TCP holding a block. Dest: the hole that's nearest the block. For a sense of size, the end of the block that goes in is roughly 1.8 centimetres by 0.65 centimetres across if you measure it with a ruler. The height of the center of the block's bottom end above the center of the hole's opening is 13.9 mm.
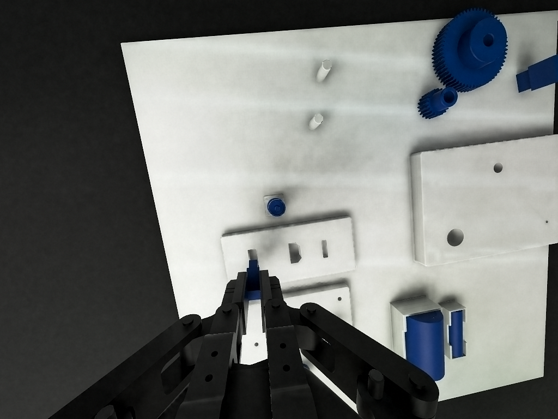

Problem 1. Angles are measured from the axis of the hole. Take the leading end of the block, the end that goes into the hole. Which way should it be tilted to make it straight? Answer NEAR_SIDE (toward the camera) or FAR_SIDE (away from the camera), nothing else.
FAR_SIDE
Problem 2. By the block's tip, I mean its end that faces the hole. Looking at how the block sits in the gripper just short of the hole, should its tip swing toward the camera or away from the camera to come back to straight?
Its tip should swing 21° away from the camera.
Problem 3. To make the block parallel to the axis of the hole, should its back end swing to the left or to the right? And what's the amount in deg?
Left, 3 degrees
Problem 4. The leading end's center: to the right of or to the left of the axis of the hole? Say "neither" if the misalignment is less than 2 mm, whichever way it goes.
neither
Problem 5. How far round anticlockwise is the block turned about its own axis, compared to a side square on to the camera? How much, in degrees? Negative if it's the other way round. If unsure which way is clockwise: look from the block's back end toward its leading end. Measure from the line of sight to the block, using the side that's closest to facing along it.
4
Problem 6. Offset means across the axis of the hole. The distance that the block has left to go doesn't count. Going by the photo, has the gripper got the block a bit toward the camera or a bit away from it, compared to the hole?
A bit away from the camera, 1.8 mm.
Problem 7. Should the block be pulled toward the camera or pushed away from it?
pulled
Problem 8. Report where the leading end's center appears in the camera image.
(253, 268)
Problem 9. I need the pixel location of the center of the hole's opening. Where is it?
(253, 259)
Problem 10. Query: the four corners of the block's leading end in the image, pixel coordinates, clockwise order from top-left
(248, 260), (257, 259), (258, 276), (250, 276)
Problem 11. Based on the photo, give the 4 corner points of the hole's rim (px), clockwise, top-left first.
(247, 249), (256, 248), (259, 269), (250, 271)
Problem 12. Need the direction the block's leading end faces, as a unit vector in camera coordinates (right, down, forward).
[-0.11, -0.47, 0.87]
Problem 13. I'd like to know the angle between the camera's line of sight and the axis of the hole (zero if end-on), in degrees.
21 degrees
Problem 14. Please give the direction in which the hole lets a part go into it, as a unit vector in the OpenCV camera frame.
[-0.10, -0.12, 0.99]
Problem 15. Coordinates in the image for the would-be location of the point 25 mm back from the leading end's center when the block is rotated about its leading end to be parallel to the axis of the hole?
(253, 282)
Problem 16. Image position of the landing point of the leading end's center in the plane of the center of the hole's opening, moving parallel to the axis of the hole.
(254, 262)
